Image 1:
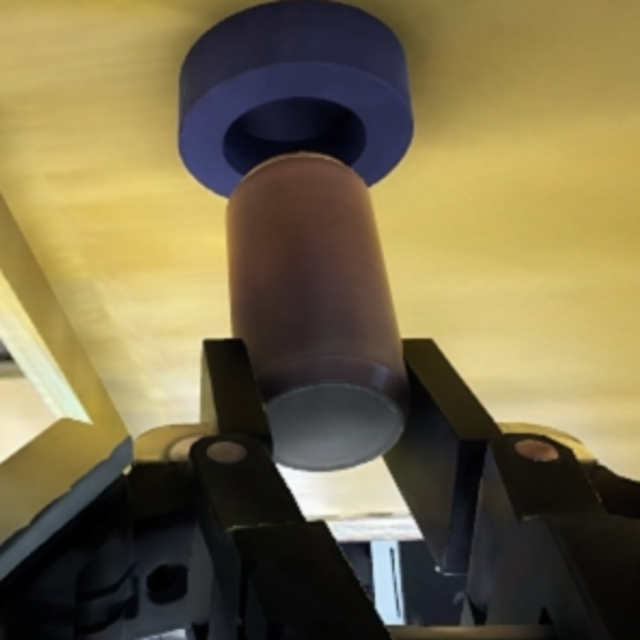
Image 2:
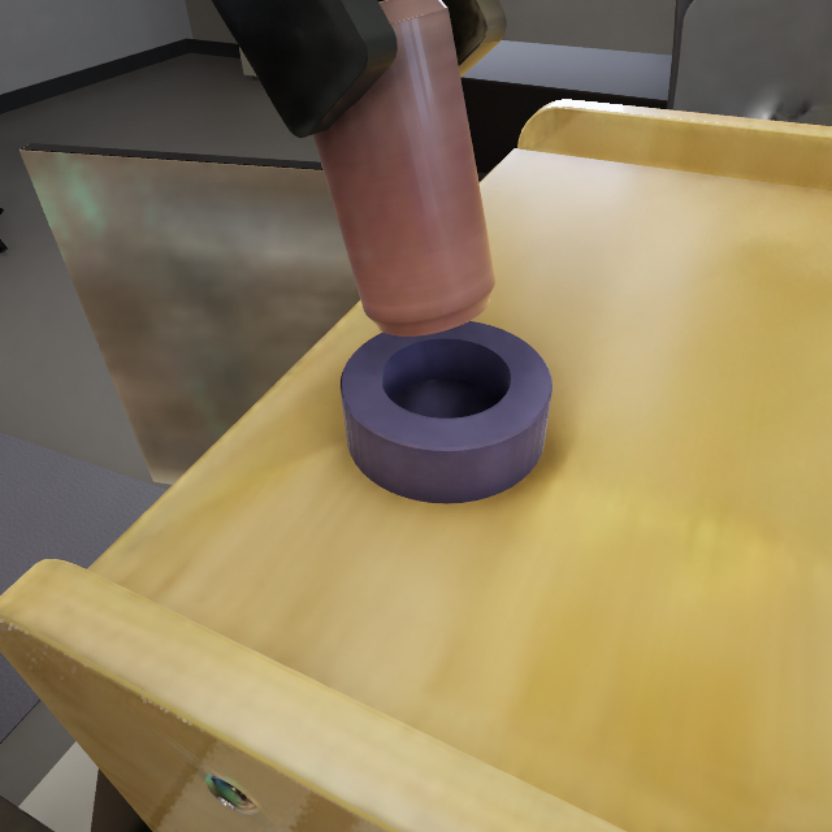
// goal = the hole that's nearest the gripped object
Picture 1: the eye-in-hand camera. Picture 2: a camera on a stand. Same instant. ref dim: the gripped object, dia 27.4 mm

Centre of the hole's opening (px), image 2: (445, 375)

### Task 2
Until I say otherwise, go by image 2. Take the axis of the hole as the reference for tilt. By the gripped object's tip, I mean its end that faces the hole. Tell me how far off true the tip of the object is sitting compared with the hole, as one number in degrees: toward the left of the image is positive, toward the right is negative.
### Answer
-12°

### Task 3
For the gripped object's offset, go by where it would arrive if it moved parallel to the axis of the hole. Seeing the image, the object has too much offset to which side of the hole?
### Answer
The left

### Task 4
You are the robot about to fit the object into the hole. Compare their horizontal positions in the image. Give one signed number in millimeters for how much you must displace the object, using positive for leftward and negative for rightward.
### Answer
-2.7 mm

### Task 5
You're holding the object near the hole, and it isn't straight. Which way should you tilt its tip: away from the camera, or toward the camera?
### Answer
away
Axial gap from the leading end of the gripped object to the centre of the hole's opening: 15.9 mm
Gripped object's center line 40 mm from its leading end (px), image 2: (384, 101)
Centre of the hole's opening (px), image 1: (293, 144)
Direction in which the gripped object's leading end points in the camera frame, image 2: [0.23, 0.83, 0.50]
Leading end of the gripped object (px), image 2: (433, 310)
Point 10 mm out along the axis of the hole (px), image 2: (446, 337)
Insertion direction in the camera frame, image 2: [0.02, 0.75, 0.66]
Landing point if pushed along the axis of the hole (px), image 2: (433, 372)
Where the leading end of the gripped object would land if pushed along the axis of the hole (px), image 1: (293, 135)
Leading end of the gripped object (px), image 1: (296, 201)

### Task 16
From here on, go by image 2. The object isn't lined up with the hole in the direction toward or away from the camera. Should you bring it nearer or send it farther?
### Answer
Nearer
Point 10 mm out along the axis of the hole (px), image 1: (295, 185)
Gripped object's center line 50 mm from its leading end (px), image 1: (323, 407)

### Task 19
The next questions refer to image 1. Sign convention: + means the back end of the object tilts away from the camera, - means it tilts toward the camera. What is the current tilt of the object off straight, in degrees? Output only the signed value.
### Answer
-15

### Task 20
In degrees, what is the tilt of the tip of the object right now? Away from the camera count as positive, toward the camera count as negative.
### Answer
+15°
